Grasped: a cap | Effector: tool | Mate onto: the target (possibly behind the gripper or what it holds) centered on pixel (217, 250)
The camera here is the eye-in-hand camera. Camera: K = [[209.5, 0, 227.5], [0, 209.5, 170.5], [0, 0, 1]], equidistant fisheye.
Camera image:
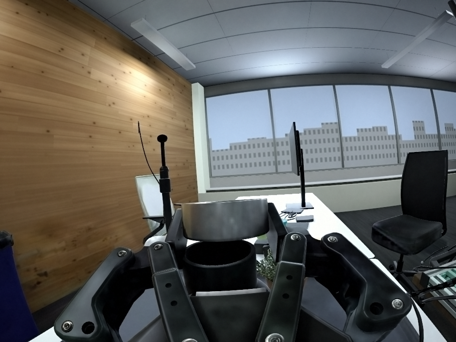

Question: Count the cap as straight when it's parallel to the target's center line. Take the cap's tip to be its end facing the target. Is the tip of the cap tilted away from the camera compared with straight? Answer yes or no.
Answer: no
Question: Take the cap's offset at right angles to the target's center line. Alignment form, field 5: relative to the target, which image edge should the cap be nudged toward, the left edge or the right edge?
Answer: Left edge
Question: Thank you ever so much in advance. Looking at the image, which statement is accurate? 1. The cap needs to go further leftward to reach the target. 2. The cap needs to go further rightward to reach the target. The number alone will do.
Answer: 1
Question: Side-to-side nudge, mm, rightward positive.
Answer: -6.5 mm
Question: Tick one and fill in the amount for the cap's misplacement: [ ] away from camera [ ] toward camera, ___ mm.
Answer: Away from camera, 5.7 mm
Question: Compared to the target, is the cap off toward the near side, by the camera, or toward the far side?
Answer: Toward the far side, 5.7 mm.
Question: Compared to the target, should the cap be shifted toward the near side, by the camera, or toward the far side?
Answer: Toward the near side, 5.7 mm.
